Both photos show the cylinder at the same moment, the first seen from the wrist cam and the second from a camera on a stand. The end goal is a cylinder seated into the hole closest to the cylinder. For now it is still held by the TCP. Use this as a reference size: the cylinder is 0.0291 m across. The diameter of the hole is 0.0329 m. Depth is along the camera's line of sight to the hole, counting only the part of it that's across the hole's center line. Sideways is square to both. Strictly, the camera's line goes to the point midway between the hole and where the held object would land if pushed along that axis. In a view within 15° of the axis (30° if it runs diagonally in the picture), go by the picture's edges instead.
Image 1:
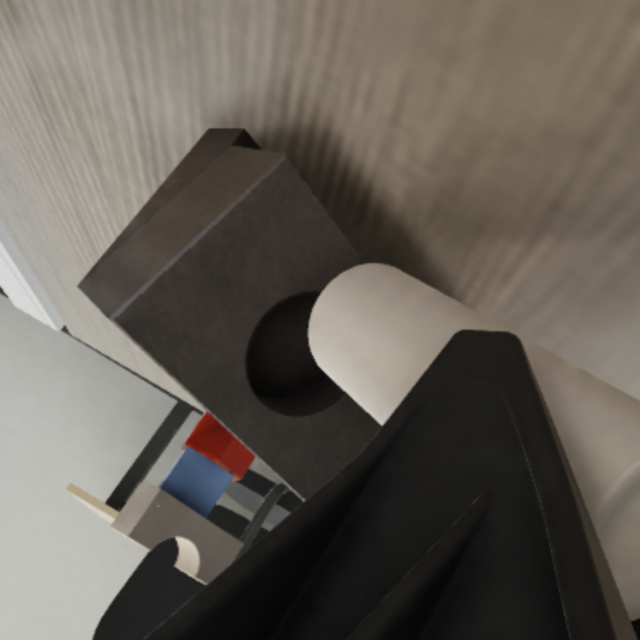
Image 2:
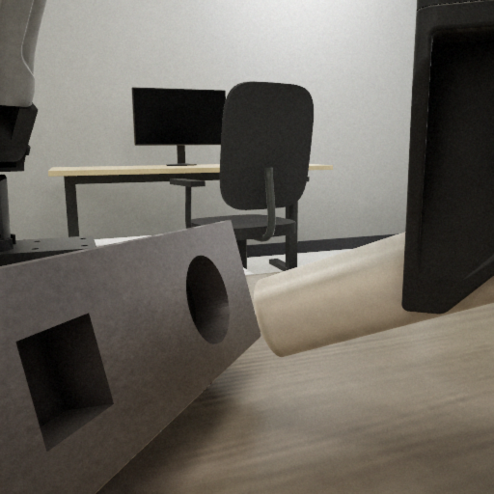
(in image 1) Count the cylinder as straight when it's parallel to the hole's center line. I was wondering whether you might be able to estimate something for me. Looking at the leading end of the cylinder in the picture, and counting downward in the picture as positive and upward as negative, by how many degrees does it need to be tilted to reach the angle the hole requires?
+5°
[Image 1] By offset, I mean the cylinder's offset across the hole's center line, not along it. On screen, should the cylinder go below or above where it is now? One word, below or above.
below
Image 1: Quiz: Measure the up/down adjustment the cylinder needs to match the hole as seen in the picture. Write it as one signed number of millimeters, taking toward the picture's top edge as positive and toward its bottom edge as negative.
-13.4 mm
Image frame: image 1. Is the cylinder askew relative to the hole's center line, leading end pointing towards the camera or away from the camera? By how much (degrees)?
away, 1°
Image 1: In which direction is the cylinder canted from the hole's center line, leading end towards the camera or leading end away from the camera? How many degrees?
away, 1°
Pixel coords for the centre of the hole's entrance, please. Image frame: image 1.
(307, 355)
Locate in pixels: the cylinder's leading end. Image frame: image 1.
(366, 325)
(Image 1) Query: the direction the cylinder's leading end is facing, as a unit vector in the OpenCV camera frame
[-0.47, -0.38, 0.79]
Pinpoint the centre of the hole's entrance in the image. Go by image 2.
(209, 299)
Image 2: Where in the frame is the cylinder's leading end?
(272, 317)
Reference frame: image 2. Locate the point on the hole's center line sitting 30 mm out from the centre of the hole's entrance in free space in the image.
(286, 283)
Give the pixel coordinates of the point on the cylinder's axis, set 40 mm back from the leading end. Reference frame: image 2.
(379, 286)
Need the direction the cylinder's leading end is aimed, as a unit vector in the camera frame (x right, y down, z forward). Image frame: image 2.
[-0.88, 0.31, 0.36]
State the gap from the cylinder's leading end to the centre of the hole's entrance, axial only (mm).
19.7 mm
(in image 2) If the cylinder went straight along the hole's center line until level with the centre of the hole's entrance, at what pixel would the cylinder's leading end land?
(224, 326)
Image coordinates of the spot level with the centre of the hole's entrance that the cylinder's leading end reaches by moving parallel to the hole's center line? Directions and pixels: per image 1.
(327, 305)
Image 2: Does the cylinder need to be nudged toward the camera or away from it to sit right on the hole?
Toward it
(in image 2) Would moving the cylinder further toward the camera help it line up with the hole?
Yes
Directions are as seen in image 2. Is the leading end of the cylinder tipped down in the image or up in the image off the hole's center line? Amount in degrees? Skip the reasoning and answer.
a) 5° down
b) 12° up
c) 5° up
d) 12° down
a
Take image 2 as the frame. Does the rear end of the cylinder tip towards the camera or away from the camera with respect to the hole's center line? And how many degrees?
towards, 1°
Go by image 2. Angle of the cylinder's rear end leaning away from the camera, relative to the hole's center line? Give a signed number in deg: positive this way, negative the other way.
-1
